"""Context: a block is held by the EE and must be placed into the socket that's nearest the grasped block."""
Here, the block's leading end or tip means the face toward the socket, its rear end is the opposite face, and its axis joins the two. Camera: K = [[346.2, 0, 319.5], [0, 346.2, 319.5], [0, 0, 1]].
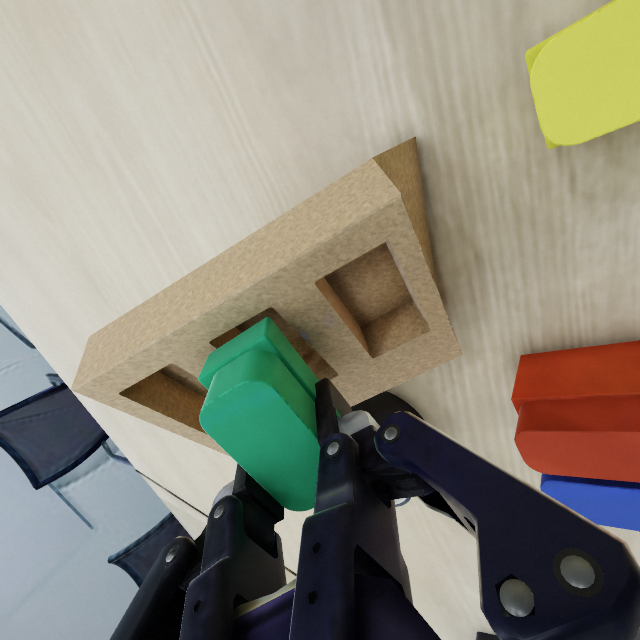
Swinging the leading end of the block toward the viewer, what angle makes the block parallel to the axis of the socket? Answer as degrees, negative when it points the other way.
22
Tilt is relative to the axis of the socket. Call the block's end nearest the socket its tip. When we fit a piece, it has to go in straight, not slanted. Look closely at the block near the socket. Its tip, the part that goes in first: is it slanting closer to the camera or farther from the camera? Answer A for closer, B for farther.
B
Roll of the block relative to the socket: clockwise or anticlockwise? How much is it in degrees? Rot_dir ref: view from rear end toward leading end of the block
1° anticlockwise
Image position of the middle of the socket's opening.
(281, 360)
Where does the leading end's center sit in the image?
(281, 387)
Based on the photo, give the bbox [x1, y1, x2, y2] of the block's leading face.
[206, 315, 348, 448]
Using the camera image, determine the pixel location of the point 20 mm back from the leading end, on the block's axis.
(280, 417)
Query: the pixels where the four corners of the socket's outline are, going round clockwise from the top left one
(207, 342), (271, 306), (339, 375), (288, 400)
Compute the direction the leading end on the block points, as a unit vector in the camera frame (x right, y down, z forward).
[-0.08, -0.40, 0.91]
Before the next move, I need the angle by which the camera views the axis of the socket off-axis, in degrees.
52
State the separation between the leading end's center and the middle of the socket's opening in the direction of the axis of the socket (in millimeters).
15.0
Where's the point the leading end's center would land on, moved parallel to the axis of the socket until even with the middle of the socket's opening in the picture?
(277, 361)
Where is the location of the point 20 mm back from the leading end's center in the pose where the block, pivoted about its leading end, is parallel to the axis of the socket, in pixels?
(288, 429)
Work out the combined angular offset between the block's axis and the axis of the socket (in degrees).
23
